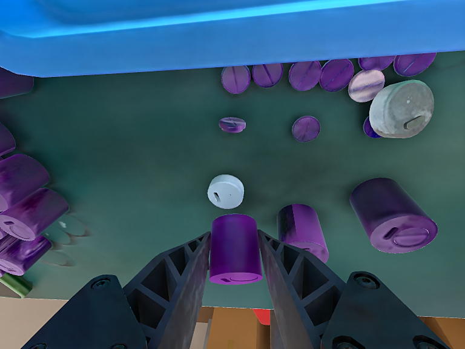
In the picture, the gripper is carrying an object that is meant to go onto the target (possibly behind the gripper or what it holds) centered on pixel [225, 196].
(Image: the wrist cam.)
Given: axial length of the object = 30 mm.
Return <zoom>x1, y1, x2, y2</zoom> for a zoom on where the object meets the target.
<zoom>150, 150, 320, 320</zoom>
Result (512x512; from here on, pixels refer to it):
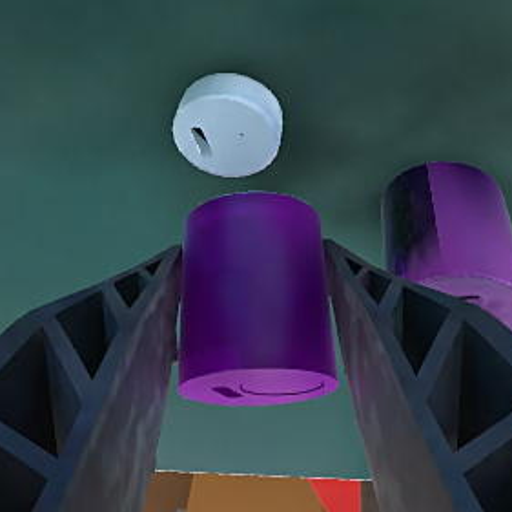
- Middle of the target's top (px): [225, 138]
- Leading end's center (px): [252, 223]
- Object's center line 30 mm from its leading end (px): [258, 388]
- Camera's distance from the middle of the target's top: 12.6 cm
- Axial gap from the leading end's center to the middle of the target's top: 13 mm
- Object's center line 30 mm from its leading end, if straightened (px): [227, 366]
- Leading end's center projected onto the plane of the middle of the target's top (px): [259, 179]

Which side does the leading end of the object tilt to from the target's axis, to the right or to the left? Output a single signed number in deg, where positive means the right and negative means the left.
-12

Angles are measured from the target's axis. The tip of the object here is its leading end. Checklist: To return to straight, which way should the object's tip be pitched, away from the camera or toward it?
The tip should be pitched 15° away from the camera.

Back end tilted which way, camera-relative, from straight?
Away from the camera.

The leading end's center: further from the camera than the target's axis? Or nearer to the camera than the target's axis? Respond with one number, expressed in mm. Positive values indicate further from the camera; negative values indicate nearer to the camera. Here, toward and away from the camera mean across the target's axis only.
+10

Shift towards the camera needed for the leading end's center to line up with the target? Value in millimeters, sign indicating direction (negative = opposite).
+10
